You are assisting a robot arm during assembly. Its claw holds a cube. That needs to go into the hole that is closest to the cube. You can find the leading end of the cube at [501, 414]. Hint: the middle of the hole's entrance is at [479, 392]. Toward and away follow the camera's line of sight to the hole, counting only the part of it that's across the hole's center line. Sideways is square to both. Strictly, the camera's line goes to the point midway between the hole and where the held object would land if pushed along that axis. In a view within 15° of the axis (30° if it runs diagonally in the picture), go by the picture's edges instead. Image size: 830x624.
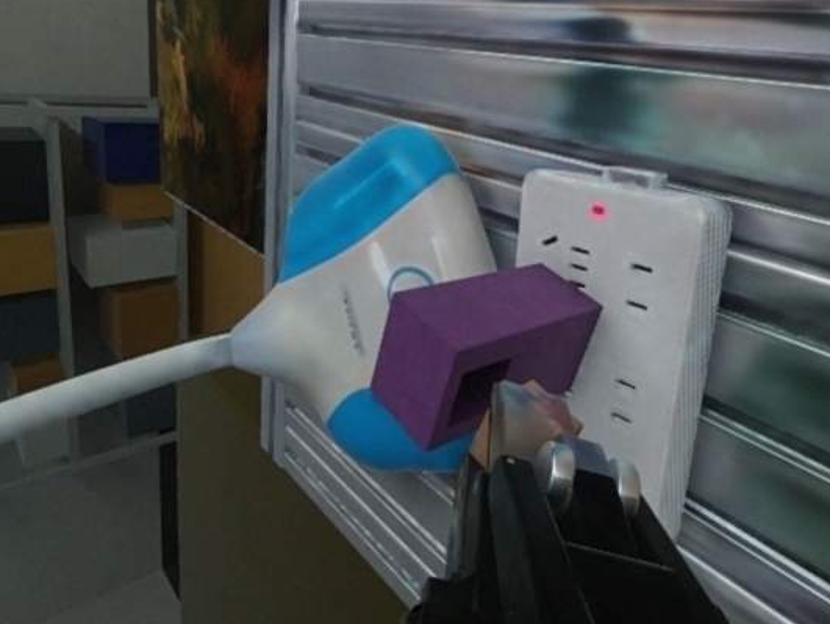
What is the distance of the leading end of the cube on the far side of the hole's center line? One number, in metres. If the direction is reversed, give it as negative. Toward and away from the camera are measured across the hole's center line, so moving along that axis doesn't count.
-0.0049
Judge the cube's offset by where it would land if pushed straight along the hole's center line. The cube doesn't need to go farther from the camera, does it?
Yes, it does.
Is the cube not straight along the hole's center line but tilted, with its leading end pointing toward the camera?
Yes
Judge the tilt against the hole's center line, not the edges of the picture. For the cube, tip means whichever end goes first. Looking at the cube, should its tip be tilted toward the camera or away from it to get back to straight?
away
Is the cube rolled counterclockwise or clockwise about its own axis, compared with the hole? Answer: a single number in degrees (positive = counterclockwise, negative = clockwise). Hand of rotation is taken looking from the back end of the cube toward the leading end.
0
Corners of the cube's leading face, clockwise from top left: [490, 401], [533, 378], [510, 425], [467, 451]
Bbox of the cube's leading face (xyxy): [467, 378, 533, 451]
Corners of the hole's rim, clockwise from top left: [463, 373], [512, 356], [494, 408], [445, 429]
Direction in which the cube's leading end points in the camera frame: [-0.68, -0.53, 0.51]
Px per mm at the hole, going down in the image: 3.3
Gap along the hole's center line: 0.0124 m
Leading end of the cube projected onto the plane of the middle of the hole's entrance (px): [473, 387]
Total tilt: 8°
